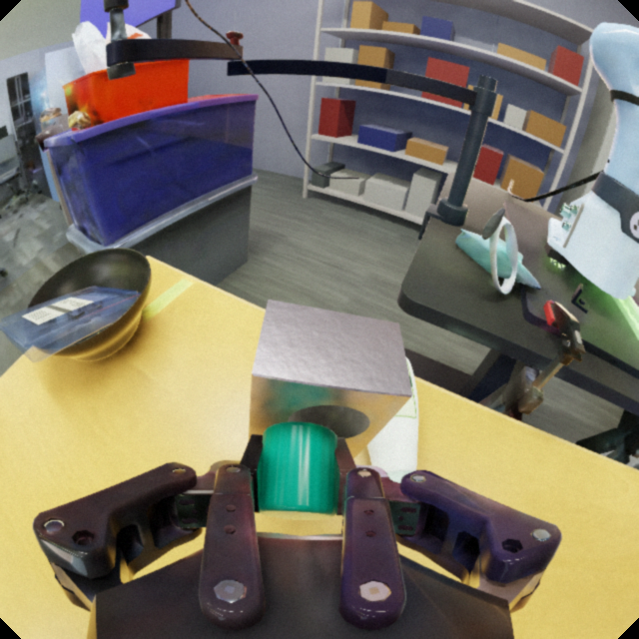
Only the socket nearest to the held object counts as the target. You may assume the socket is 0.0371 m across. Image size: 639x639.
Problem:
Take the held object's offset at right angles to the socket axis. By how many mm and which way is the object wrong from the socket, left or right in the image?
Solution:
12.9 mm left
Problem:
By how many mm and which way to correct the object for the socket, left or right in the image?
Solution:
12.9 mm right
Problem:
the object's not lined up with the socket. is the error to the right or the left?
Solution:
to the left
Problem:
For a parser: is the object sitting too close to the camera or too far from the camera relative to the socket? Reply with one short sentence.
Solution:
It is too far from the camera.
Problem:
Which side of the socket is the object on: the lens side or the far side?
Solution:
the far side
